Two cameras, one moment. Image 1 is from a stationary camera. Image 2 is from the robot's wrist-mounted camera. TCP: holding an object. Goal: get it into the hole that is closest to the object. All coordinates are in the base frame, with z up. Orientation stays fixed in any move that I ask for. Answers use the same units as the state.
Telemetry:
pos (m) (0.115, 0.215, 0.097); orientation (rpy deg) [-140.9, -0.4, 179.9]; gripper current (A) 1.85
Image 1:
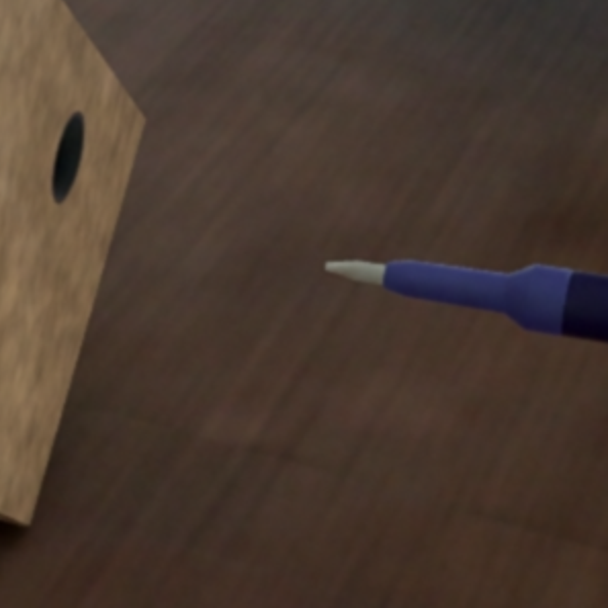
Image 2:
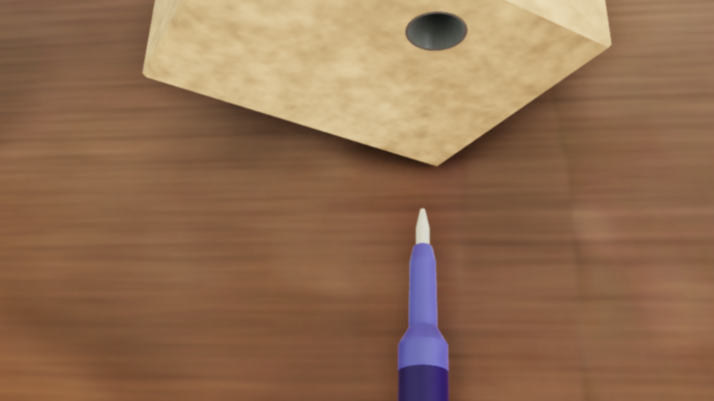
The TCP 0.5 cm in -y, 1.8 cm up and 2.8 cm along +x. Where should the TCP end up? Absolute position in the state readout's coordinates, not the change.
(0.143, 0.210, 0.115)
